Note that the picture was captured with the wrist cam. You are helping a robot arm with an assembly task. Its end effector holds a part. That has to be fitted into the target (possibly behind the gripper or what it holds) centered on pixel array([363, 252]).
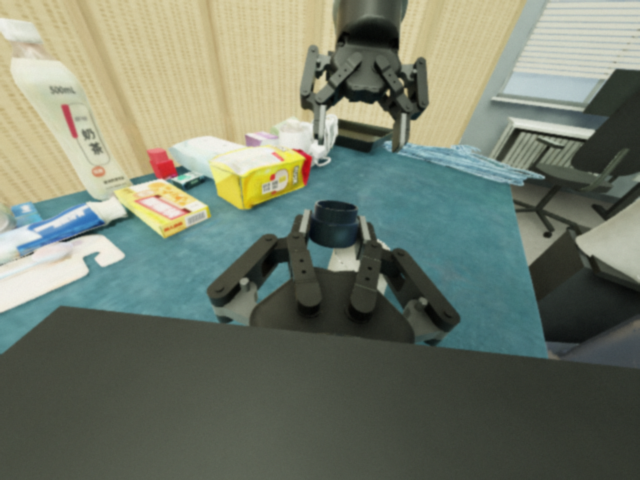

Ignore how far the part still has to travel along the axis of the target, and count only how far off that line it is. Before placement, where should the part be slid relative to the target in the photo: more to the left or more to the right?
It should be slid more to the right.
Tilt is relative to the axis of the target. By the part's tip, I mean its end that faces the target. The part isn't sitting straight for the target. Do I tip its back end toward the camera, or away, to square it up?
Toward
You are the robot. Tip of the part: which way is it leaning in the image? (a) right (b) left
a
